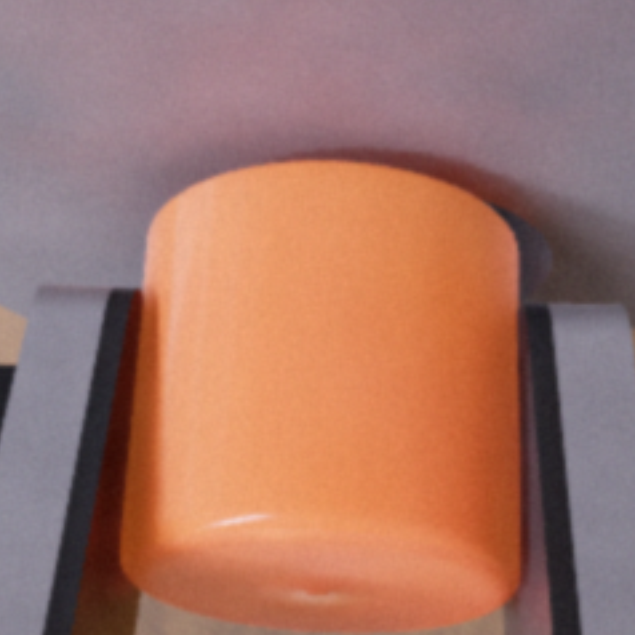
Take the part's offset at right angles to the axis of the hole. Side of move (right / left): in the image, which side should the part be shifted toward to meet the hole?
Right
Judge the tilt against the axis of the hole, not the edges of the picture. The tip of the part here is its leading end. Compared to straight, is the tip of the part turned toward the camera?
No
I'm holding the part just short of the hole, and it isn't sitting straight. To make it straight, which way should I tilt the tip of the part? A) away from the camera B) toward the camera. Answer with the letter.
B
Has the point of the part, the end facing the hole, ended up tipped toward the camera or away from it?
Away from it
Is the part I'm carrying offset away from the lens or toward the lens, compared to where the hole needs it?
It's offset toward the lens.
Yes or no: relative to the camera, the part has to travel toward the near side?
No
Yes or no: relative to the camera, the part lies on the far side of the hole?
No
